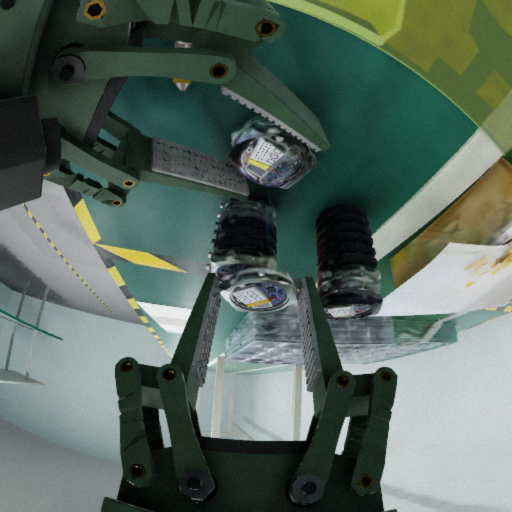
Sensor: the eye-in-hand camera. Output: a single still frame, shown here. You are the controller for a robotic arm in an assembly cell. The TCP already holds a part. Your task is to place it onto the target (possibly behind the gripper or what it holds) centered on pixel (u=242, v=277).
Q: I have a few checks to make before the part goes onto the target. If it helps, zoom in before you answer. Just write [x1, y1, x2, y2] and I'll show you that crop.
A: [160, 170, 340, 350]
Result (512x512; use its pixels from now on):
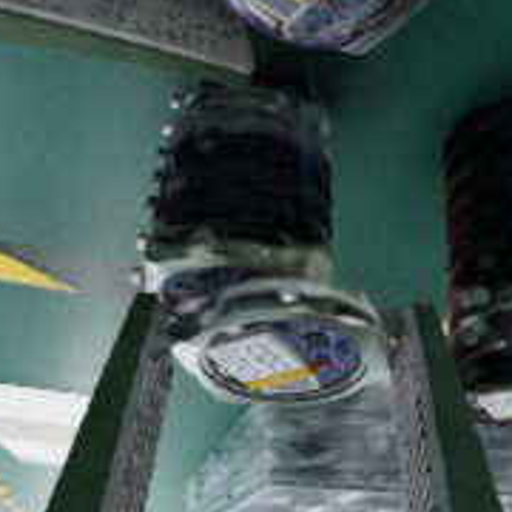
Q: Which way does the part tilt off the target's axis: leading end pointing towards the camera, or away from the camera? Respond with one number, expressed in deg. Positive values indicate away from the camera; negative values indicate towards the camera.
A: +10
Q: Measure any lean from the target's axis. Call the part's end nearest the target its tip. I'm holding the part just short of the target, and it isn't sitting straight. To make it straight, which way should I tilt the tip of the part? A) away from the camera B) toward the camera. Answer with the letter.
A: B
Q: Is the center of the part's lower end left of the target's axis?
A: No
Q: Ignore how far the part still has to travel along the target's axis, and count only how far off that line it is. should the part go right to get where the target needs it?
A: no
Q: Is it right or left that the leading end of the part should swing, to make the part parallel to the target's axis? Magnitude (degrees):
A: 1° right
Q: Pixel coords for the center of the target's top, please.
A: (234, 304)
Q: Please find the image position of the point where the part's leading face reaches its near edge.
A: (291, 274)
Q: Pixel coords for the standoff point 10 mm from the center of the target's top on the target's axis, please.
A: (231, 344)
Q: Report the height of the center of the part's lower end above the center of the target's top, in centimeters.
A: 0.55
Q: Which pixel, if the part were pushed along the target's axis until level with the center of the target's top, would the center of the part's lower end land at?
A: (285, 307)
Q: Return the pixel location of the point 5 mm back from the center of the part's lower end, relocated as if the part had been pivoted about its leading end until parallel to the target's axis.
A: (283, 349)
